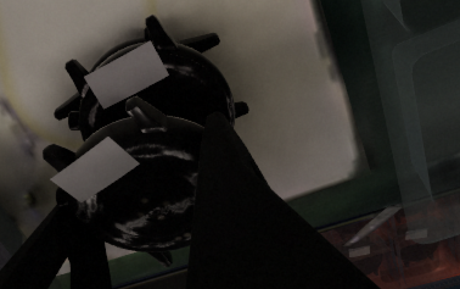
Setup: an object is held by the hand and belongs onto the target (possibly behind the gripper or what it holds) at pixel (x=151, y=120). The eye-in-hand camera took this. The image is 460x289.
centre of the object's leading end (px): [152, 175]
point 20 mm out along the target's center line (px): [153, 158]
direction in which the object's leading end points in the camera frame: [0.00, -0.66, 0.75]
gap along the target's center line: 9 mm
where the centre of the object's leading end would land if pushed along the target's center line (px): [151, 158]

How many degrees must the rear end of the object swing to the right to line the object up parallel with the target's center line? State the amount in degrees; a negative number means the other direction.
+1.3

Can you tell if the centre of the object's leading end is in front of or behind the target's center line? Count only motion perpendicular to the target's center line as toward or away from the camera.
behind

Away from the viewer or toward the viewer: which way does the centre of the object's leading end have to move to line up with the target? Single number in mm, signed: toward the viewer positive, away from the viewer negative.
+12

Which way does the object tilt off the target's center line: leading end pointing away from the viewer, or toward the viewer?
toward
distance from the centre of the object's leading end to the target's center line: 12 mm
